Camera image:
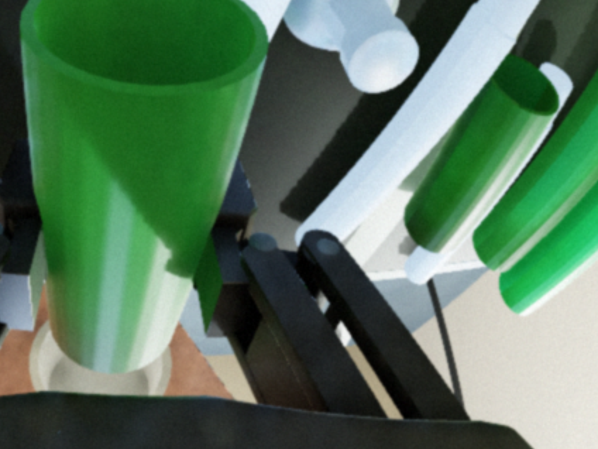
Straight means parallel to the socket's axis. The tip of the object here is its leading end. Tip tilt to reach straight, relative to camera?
4° away from the camera.
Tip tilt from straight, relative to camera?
4° toward the camera.
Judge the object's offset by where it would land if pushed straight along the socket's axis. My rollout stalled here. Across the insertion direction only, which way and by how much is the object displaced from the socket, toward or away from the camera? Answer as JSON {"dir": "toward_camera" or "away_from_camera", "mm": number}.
{"dir": "away_from_camera", "mm": 5}
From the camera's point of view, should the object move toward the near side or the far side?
Toward the near side.
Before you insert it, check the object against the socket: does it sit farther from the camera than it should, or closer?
Farther
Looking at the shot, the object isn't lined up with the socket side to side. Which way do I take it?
Left
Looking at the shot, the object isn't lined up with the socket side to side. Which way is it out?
Right
